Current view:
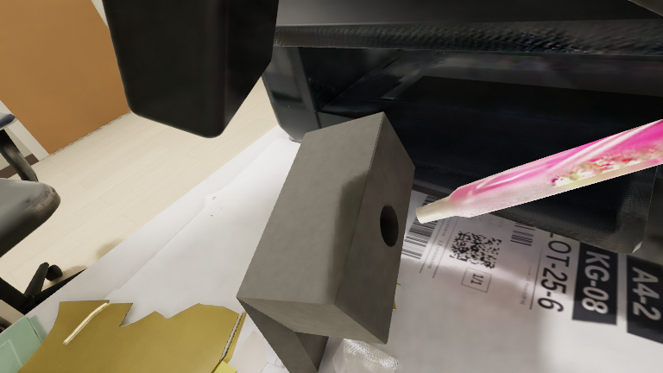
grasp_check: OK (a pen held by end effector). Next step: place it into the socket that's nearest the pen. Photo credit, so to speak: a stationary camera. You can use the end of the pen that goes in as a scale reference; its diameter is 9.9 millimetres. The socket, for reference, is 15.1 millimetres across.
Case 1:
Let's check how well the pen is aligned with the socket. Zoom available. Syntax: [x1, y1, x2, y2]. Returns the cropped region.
[340, 110, 540, 310]
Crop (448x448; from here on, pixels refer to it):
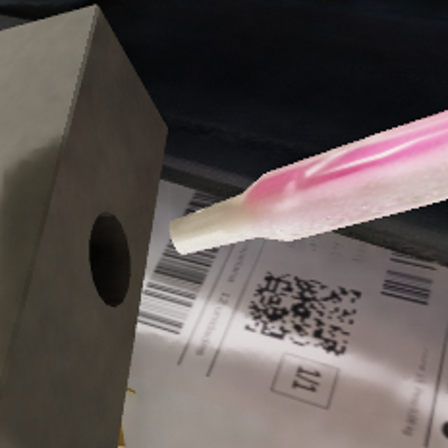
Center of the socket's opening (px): (110, 259)
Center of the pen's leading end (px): (178, 237)
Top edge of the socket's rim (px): (106, 211)
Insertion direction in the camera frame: [-0.82, 0.13, 0.56]
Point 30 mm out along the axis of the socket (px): (308, 245)
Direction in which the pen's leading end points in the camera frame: [-0.76, 0.33, 0.56]
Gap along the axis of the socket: 12.7 mm
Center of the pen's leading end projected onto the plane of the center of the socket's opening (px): (100, 243)
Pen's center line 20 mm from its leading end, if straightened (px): (321, 225)
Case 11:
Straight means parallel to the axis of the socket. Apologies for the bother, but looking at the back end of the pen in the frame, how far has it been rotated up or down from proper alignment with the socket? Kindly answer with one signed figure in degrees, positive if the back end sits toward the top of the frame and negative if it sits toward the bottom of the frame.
+12°
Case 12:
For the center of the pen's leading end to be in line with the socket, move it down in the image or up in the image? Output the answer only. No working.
Down
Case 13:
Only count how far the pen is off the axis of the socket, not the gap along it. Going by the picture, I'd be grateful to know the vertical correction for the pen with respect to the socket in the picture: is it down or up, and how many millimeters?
Down, 2.6 mm
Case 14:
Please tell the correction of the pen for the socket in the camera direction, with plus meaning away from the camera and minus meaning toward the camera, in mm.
+3.2 mm
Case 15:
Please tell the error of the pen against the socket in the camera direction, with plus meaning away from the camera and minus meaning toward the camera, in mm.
-3.2 mm
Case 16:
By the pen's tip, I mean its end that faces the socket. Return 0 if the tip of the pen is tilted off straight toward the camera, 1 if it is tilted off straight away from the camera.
1
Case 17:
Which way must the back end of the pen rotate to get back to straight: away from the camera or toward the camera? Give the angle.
Away from the camera, 3°
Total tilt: 12°
